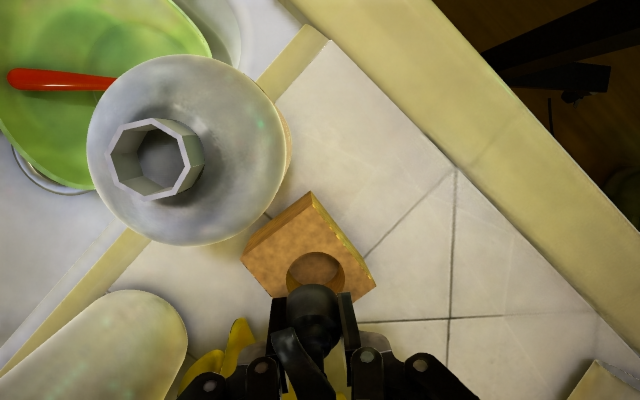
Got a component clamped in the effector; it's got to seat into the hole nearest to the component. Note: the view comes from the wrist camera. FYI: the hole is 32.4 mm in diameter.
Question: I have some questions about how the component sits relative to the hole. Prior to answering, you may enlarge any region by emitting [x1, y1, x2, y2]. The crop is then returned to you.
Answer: [220, 190, 430, 400]
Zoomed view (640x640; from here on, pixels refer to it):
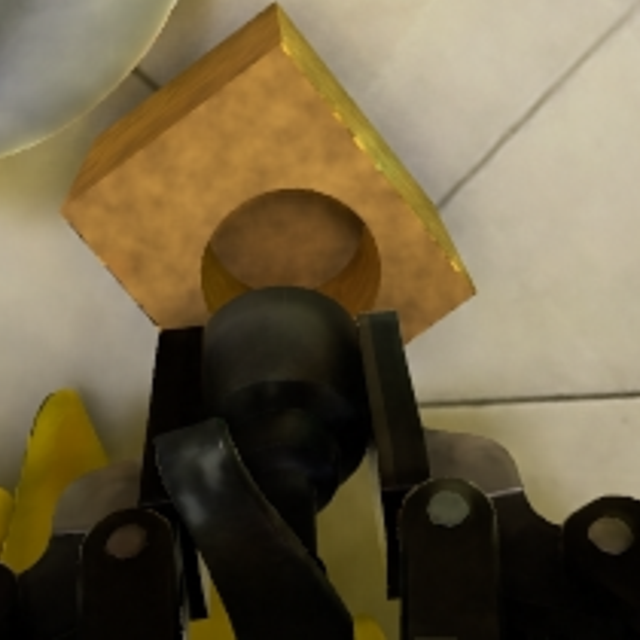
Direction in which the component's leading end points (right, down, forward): [-0.06, -0.44, 0.89]
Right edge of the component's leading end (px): (360, 341)
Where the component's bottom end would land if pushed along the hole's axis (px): (276, 306)
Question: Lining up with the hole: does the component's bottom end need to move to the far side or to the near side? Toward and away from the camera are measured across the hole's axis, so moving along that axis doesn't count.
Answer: Near side
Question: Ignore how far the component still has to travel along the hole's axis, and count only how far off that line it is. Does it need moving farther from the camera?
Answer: No.
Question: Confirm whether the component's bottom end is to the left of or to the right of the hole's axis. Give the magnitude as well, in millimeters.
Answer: Left, 3 mm
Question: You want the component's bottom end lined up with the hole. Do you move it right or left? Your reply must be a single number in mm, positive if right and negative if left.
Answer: 3
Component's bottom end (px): (279, 347)
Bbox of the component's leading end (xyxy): [198, 283, 360, 408]
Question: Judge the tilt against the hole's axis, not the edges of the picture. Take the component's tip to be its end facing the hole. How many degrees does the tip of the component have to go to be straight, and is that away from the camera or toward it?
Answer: 16°, away from the camera
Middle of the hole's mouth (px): (291, 275)
